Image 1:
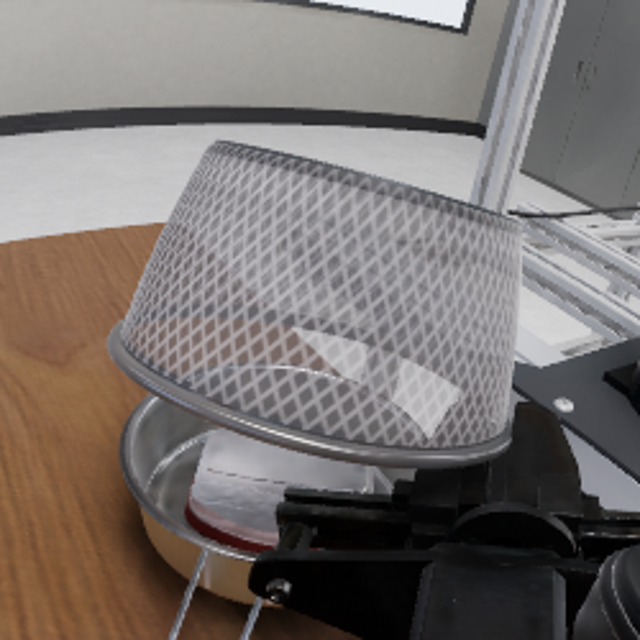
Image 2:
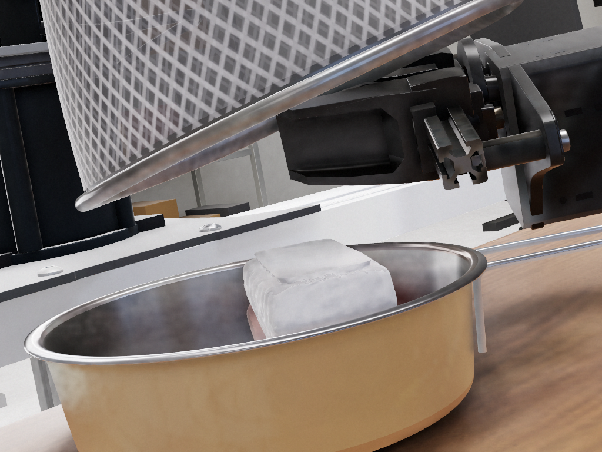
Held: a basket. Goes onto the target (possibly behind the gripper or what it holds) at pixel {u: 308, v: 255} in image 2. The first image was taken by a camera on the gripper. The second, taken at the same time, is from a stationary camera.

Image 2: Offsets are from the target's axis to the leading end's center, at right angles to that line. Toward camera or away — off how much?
5 mm away from the camera.
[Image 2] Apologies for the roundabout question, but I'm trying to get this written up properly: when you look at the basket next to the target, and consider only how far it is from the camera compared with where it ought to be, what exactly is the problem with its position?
It's too far from the camera
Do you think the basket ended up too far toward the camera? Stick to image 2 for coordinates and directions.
No
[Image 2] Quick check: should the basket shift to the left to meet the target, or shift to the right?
It should shift to the left.
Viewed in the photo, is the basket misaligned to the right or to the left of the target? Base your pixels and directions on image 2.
Right
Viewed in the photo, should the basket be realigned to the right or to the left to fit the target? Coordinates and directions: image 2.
Left
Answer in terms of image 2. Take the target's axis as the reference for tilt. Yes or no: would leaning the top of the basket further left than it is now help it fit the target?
no
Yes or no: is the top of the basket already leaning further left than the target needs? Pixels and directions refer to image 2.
yes
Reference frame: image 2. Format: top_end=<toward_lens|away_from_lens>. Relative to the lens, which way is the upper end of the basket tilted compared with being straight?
top_end=away_from_lens
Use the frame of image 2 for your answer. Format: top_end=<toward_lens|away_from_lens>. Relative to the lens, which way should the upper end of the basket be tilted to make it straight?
top_end=toward_lens
